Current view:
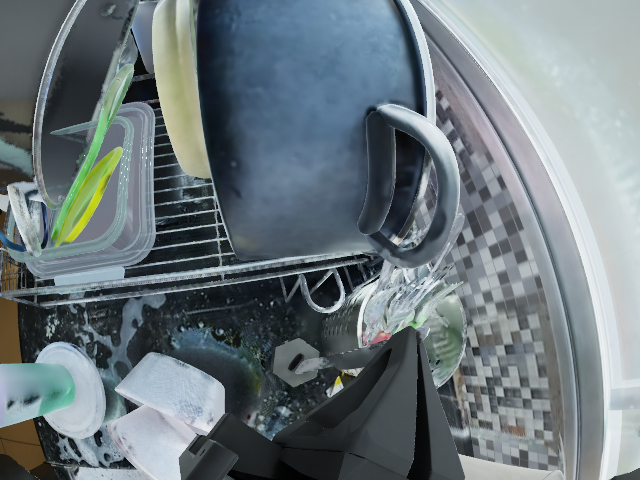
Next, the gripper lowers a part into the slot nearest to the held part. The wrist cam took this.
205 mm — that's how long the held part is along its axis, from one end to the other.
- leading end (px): (298, 367)
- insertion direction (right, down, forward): [-0.25, 0.33, 0.91]
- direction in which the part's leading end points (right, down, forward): [-0.33, 0.46, 0.83]

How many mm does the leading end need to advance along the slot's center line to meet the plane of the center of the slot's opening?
Hard to tell from nearly end-on: roughly 0 to 12 mm. A look from the side would settle it.
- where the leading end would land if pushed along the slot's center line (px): (298, 367)
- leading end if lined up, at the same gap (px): (296, 362)

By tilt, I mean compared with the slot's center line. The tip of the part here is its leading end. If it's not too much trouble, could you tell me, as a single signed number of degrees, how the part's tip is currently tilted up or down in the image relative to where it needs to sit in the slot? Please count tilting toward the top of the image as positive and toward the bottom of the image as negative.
-8°

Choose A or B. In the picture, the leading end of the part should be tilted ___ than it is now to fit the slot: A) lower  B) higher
B

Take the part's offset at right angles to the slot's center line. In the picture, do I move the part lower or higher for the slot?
Move it higher in the picture.

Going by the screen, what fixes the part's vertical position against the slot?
Bring it higher

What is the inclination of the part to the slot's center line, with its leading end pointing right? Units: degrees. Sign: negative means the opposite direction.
-5

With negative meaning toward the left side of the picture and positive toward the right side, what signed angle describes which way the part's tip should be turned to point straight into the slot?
+5°
